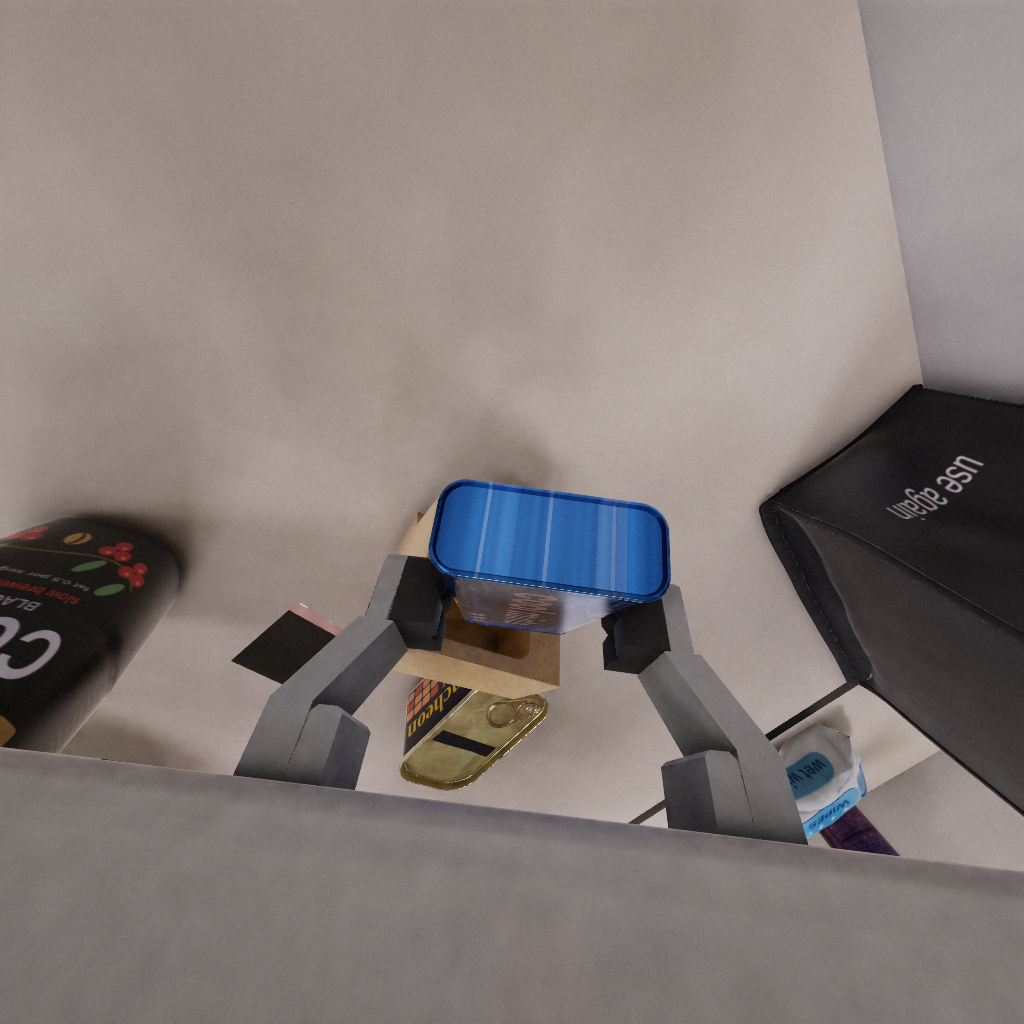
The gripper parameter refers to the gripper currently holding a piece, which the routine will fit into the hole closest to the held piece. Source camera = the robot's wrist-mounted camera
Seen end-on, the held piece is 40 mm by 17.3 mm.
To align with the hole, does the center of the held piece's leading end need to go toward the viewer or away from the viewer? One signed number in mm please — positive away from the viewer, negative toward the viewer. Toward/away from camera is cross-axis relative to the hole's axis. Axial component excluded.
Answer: -1
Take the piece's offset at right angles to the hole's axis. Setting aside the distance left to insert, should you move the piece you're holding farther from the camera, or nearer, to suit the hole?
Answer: Nearer
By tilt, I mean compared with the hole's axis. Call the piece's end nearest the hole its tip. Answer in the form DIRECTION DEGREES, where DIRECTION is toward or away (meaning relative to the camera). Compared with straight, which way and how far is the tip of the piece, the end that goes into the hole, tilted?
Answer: away 31
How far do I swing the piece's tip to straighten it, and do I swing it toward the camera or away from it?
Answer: 31°, toward the camera
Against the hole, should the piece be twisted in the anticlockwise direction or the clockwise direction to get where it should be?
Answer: clockwise
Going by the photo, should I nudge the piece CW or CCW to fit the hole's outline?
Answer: Nudge it 3° CW.
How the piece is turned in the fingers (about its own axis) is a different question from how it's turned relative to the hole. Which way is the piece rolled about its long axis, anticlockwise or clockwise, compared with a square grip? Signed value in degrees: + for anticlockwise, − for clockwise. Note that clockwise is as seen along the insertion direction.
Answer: -1
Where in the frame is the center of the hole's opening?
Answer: (487, 626)
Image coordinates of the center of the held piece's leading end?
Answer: (517, 604)
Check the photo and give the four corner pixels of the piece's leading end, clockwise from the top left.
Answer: (466, 573), (574, 588), (570, 637), (457, 621)
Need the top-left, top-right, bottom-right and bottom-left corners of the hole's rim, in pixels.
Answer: (445, 589), (531, 618), (528, 662), (435, 635)
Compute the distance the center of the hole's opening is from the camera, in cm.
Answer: 15.6 cm
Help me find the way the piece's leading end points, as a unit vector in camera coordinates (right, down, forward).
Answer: [-0.06, 0.37, 0.93]
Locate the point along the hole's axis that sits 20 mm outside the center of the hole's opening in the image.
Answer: (514, 611)
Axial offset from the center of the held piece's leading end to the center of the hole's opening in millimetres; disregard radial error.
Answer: 22 mm
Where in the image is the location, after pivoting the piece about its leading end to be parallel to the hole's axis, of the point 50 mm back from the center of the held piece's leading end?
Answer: (619, 546)
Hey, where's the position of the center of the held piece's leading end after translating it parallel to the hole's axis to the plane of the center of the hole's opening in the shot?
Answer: (487, 621)
